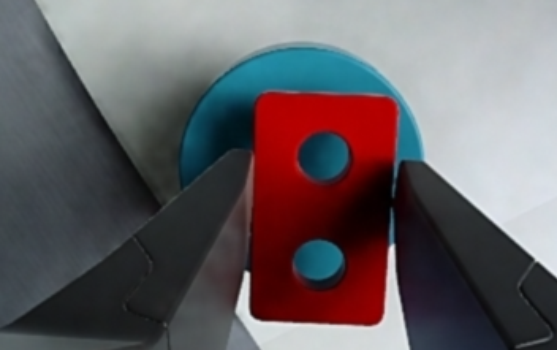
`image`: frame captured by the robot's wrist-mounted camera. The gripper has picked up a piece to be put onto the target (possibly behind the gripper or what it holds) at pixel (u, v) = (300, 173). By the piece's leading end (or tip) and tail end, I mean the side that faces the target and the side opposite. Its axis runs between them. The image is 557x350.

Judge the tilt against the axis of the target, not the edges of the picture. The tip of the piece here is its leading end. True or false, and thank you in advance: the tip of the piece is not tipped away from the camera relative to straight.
False
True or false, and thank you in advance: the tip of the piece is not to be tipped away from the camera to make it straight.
True
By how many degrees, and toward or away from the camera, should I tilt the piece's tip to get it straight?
7 degrees, toward the camera.
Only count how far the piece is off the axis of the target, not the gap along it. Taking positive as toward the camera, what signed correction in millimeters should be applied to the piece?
+3 mm
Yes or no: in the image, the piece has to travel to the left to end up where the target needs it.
Yes
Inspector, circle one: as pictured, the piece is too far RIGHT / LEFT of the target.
Right
